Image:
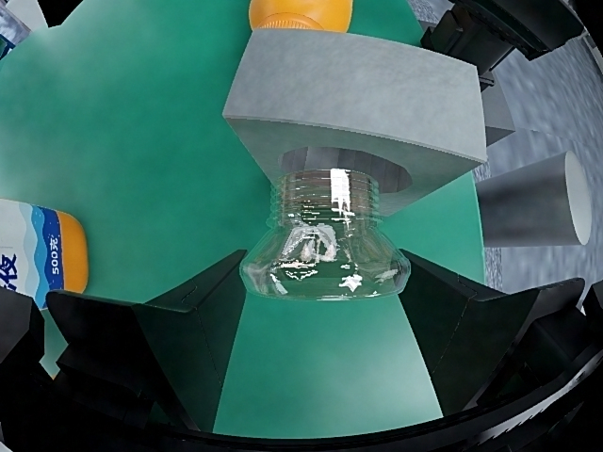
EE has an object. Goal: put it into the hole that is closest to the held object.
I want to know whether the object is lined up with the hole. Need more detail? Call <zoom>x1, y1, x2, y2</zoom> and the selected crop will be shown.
<zoom>190, 100, 460, 370</zoom>
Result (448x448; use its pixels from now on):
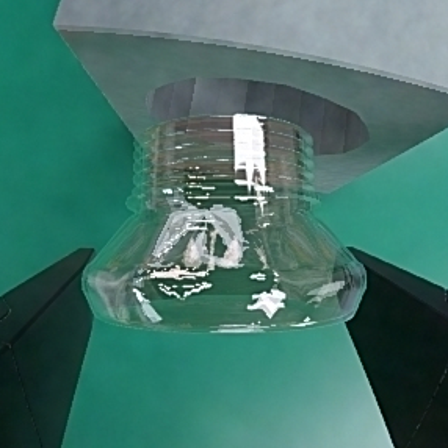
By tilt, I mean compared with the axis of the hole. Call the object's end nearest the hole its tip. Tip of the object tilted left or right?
Left
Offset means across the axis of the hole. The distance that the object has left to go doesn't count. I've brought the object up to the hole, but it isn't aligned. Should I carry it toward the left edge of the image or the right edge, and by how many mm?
The right edge, 7.3 mm
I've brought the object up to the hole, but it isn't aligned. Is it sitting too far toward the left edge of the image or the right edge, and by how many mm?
The left edge, 7.3 mm
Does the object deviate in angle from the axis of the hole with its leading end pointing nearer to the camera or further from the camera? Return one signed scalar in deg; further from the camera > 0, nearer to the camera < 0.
3.0
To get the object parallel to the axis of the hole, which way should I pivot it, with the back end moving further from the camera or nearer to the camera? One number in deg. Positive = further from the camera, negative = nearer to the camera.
3.0
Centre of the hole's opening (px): [256, 124]
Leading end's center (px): [223, 143]
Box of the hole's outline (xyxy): [145, 77, 368, 155]
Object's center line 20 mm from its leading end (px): [224, 224]
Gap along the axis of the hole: 6.0 mm
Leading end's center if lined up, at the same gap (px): [252, 147]
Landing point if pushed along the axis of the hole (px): [227, 121]
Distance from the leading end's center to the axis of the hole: 7.4 mm
